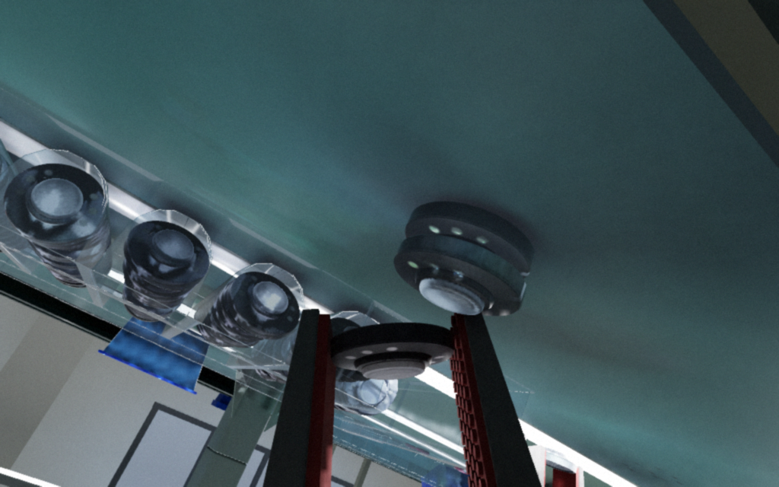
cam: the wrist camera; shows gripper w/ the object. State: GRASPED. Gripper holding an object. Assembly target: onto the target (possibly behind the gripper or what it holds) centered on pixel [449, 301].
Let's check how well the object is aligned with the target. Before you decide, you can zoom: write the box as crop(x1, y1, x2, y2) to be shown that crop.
crop(300, 200, 540, 440)
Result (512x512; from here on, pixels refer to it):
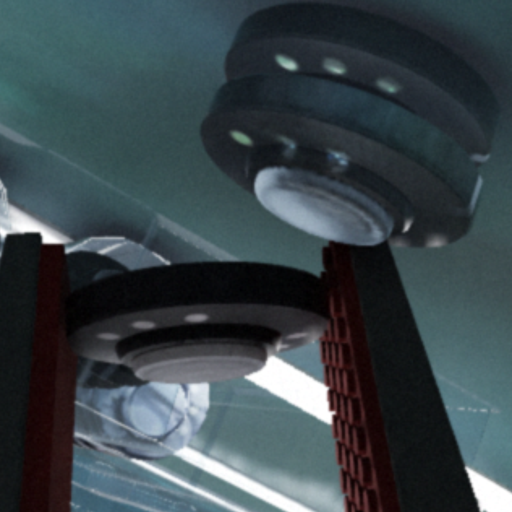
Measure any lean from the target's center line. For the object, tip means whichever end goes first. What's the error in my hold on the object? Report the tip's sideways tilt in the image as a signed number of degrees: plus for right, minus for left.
-25°
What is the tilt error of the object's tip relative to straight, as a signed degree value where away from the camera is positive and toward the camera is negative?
+2°
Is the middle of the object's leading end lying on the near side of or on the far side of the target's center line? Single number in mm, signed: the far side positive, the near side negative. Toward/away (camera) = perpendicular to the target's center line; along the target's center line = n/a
16.6
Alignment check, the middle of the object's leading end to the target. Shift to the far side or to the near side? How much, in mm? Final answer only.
16.6 mm to the near side
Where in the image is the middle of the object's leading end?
[195, 299]
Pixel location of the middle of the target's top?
[319, 215]
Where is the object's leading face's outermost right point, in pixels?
[326, 293]
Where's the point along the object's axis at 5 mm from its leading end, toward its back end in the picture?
[198, 335]
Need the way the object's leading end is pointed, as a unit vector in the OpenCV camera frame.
[-0.06, -0.90, 0.42]
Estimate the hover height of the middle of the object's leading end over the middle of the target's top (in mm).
11.9
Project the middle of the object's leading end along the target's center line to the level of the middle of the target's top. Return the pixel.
[227, 221]
